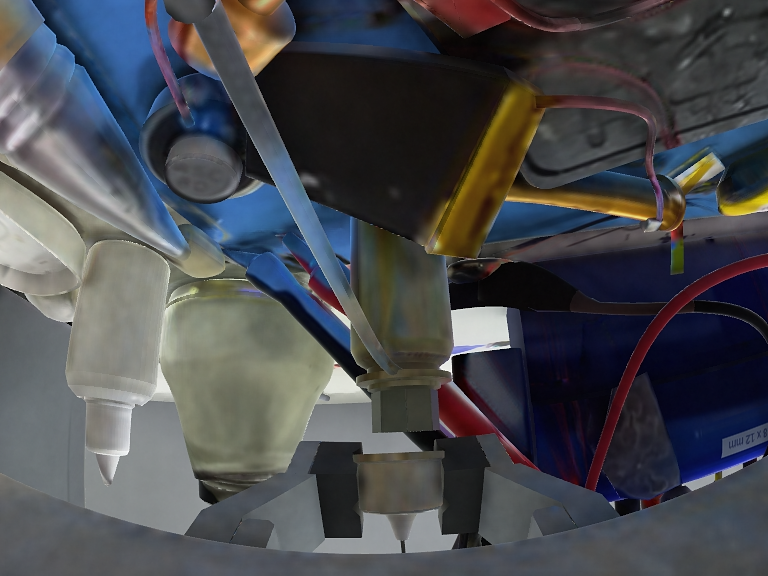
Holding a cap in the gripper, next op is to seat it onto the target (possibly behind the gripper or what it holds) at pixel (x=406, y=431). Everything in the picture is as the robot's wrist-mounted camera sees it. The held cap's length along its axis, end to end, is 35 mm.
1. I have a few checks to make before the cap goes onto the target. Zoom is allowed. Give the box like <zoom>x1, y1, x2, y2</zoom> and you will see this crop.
<zoom>340, 400, 510, 570</zoom>
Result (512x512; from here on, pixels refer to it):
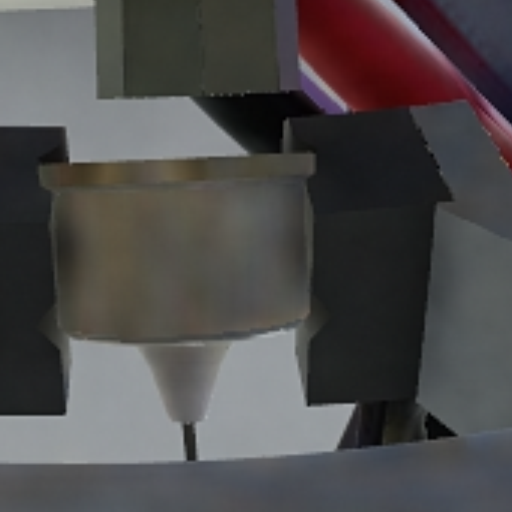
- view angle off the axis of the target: 90 deg
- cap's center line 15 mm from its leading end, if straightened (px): [184, 361]
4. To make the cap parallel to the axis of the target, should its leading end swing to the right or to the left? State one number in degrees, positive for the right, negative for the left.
0
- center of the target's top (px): [199, 95]
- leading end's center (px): [176, 161]
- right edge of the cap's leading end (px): [313, 153]
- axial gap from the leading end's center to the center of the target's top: 4.8 mm
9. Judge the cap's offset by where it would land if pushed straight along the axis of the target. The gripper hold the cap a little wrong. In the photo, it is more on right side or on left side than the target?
Left side
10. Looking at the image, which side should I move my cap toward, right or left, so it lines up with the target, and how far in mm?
Right, 1.8 mm
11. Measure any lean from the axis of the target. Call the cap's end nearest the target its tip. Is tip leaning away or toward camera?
away
